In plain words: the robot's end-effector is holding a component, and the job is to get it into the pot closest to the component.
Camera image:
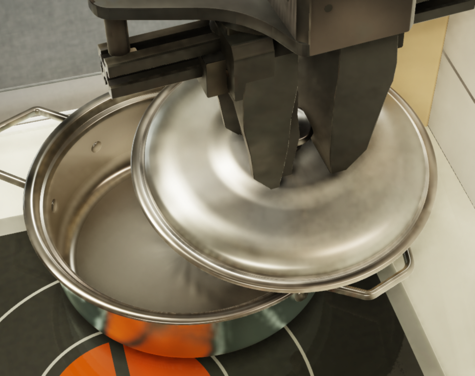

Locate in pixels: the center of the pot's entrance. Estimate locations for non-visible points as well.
(188, 184)
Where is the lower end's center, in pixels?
(284, 161)
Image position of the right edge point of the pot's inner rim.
(343, 183)
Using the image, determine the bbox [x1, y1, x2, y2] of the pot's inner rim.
[36, 81, 341, 311]
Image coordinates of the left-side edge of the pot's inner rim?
(34, 184)
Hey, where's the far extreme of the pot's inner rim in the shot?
(192, 79)
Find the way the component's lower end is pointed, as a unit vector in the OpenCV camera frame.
[-0.03, 0.59, 0.81]
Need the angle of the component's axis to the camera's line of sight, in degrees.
38.0
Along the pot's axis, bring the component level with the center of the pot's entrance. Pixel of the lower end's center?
(283, 180)
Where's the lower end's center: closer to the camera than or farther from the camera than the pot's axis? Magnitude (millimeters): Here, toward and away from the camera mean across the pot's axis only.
1.3 mm farther
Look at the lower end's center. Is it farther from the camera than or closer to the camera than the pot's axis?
Farther
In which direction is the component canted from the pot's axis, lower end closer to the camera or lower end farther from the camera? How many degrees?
5.0° farther
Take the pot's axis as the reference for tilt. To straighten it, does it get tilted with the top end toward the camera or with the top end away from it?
Top away
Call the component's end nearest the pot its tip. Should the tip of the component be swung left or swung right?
It should be swung right.
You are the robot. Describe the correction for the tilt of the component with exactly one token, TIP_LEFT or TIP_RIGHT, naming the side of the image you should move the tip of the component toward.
TIP_RIGHT
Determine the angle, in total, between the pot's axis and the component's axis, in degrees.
5.6
